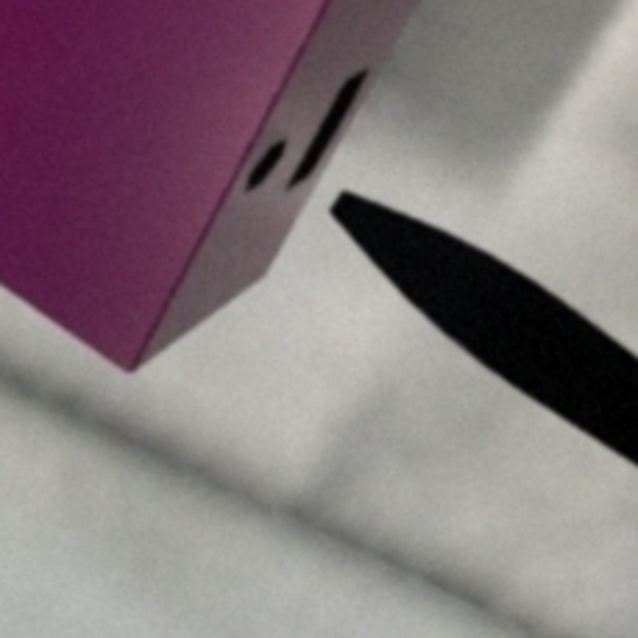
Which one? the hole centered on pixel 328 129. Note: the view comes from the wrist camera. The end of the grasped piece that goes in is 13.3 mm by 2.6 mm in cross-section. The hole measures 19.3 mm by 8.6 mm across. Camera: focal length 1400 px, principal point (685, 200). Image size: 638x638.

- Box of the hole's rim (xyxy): [285, 70, 369, 189]
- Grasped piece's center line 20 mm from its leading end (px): (458, 283)
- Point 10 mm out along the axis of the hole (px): (388, 171)
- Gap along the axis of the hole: 6.8 mm
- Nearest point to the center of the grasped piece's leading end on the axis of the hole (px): (369, 157)
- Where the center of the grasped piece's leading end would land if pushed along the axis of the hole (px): (295, 171)
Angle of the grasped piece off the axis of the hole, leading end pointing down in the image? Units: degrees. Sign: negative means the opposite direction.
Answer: 0
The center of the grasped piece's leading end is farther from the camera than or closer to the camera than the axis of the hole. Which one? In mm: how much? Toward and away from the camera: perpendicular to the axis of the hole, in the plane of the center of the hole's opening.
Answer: 0.8 mm closer
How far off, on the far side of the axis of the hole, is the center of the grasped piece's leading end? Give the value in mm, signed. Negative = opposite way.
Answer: -0.8
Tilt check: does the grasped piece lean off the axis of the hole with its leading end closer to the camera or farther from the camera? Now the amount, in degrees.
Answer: 3° farther
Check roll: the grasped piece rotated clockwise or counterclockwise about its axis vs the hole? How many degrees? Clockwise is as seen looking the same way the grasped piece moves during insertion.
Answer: 22° clockwise
